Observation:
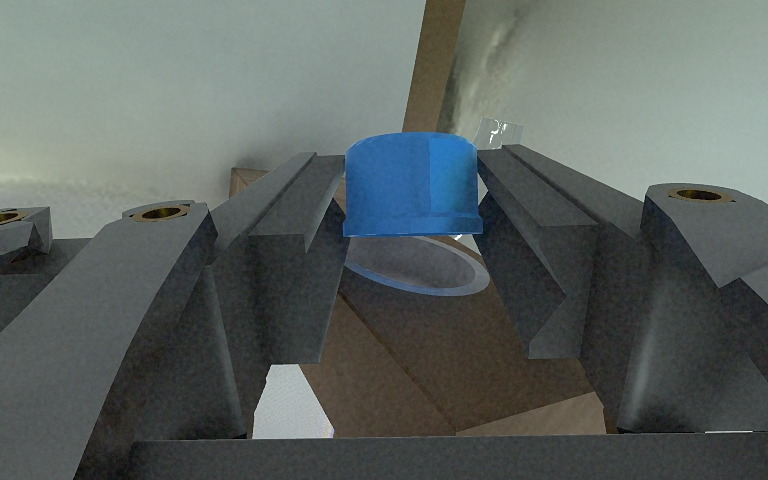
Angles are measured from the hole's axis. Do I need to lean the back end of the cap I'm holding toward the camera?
Yes.
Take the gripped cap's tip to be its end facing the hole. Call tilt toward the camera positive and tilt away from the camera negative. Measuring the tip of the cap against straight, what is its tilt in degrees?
+18°
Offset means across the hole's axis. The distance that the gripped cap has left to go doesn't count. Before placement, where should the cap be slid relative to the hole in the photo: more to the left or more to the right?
It should be slid more to the right.
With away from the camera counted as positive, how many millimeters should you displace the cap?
15.1 mm
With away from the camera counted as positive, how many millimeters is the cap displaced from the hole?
-15.1 mm
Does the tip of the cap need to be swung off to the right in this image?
No.
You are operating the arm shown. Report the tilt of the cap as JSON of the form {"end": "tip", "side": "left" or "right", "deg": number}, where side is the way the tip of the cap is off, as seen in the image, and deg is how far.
{"end": "tip", "side": "right", "deg": 15}
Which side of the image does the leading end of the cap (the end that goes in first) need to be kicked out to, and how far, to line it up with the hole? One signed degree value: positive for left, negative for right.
15°
